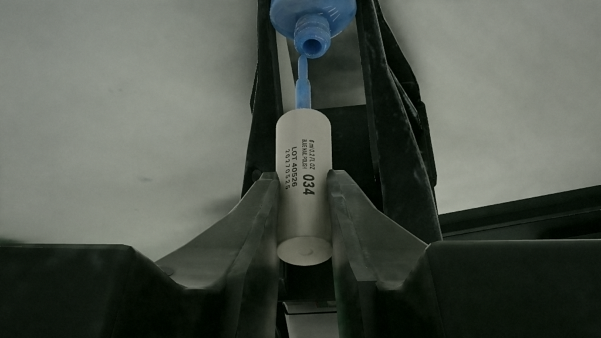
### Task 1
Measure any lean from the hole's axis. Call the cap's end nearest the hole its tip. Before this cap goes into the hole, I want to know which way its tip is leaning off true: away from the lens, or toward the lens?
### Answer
Away from the lens

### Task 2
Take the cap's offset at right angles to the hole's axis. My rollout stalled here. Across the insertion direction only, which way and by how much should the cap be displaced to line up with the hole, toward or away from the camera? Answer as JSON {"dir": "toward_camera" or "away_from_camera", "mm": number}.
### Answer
{"dir": "toward_camera", "mm": 3.4}

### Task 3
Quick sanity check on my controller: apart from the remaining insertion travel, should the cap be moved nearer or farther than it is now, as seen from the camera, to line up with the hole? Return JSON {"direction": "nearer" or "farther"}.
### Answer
{"direction": "nearer"}

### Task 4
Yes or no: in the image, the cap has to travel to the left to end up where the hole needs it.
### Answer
No
